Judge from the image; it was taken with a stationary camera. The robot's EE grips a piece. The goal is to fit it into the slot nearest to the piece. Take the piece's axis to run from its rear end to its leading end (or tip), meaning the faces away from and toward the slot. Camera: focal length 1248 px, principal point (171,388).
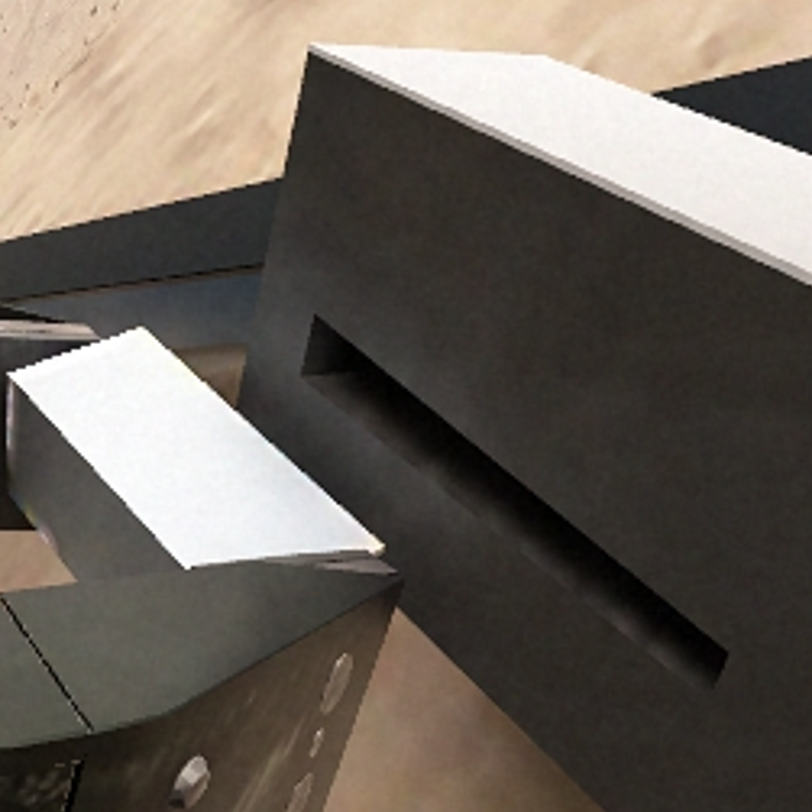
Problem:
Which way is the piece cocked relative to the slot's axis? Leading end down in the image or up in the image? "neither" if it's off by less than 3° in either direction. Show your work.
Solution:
Leading end at (249,425)
10 mm back along its center line: (168,450)
If it were straight, that would be at (168,435)
The difference has a component of 14.7 px down in the image
At about 9.63 px/mm, that's 14.7 / 9.63 = 1.5 mm
Its rear end leans asin(1.5 / 10) = 9° that way, so its leading end points up in the image
Answer: Up

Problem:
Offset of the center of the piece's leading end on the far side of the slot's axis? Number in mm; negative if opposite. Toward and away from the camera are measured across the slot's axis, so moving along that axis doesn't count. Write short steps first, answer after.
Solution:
Leading end at (249,425), slot at (477,473)
Gap along the axis ≈ 3.0 mm
Pushed straight in, it lands at (272,422)
Its miss has a component of 192.5 px away from the camera
Scale that way ≈ 6.26 px/mm
Offset = 192.5 / 6.26 = 30.8 mm
Answer: 30.8

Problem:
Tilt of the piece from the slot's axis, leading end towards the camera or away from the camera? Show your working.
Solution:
If it were straight, the piece would be seen about 58° from end-on
It's seen about 61° from end-on
Its rear end leans 61 - 58 = 3° away from the camera, so its leading end points towards the camera
Answer: Towards
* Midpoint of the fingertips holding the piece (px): (204,534)
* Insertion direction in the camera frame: [0.87, -0.09, 0.48]
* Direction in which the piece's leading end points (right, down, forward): [0.87, -0.25, 0.44]
